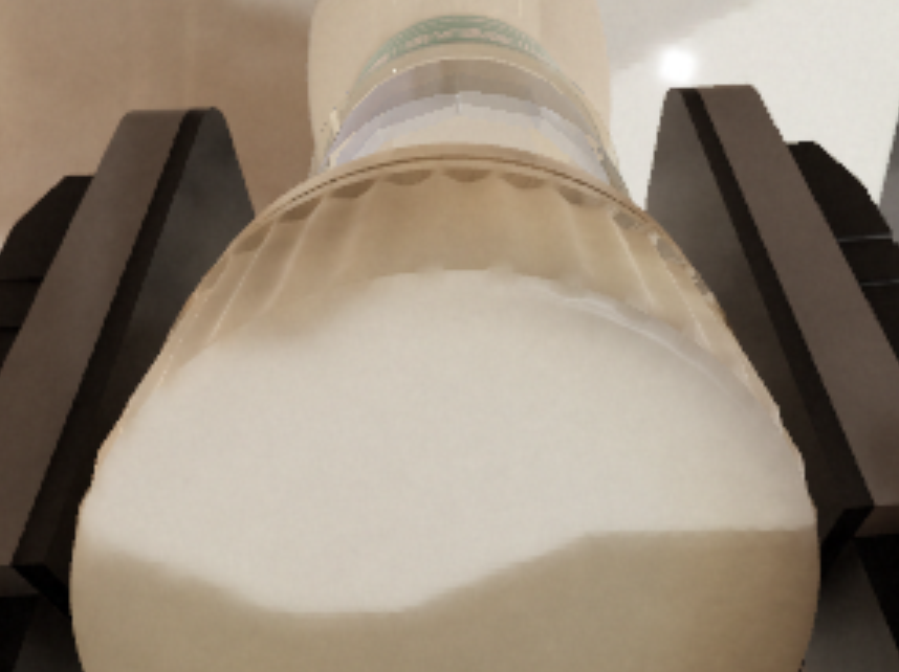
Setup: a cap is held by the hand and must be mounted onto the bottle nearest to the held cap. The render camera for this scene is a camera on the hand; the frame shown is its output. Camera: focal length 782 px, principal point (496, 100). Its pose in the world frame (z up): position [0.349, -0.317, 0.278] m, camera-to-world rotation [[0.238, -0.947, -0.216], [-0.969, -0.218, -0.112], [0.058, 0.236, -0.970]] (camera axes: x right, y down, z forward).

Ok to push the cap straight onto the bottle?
No. Shift the cap 1.7 mm right and 1.7 mm away from the camera. Then slide it straight on.
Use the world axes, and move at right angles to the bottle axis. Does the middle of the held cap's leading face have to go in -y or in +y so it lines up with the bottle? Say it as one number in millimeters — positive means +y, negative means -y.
-2.1
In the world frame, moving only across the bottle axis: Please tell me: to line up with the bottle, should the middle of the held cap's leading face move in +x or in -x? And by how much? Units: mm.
-x, 1.2 mm
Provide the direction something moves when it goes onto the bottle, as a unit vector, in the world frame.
[0.00, 0.00, -1.00]
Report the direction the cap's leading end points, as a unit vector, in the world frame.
[-0.01, -0.01, -1.00]
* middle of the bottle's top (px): (470, 257)
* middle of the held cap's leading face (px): (456, 401)
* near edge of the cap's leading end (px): (445, 139)
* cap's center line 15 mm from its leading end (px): (455, 558)
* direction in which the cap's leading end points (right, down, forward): [-0.05, -0.22, 0.97]
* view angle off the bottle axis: 25.0 deg
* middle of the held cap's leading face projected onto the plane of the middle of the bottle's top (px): (454, 244)
